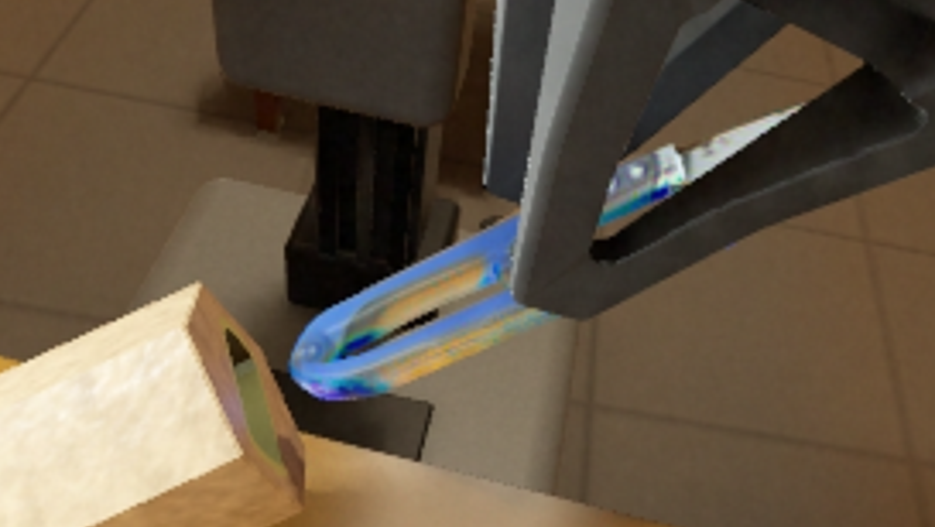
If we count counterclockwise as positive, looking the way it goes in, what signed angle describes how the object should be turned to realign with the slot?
9°
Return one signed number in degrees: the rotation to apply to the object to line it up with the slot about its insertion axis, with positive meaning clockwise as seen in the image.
-9
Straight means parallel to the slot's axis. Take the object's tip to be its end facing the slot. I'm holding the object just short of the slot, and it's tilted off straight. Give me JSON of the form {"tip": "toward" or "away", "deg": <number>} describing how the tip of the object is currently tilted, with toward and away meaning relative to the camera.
{"tip": "away", "deg": 11}
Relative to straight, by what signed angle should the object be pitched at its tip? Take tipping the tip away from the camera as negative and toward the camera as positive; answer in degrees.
+11°
